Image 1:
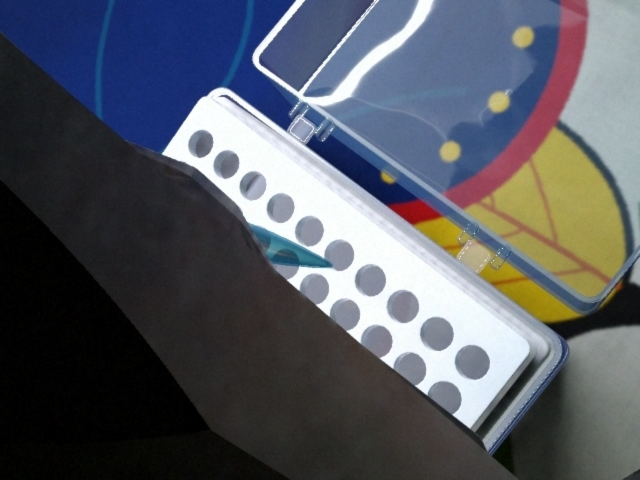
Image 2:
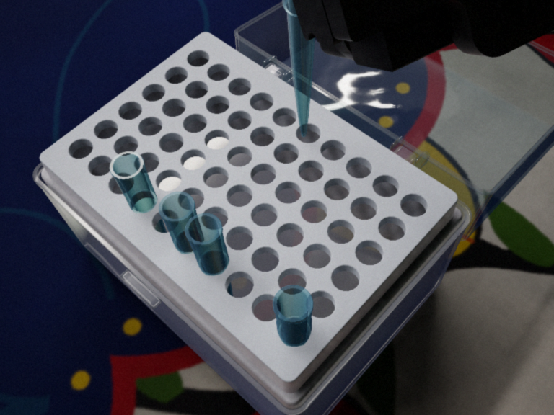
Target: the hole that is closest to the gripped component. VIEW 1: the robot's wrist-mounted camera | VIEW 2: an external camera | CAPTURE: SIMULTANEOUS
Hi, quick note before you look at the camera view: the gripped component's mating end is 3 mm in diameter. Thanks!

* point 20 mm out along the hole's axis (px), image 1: [308, 244]
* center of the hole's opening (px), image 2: [308, 133]
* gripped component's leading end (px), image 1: [330, 265]
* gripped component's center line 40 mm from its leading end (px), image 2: [301, 41]
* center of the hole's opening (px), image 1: [339, 255]
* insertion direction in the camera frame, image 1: [0.37, 0.14, 0.92]
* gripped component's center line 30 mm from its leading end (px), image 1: [280, 250]
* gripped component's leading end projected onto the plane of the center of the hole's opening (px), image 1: [333, 266]
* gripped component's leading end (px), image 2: [303, 135]
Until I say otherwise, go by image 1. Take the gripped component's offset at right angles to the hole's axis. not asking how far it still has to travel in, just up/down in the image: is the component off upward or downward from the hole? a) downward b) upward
a
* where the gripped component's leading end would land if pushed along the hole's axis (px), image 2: [303, 139]
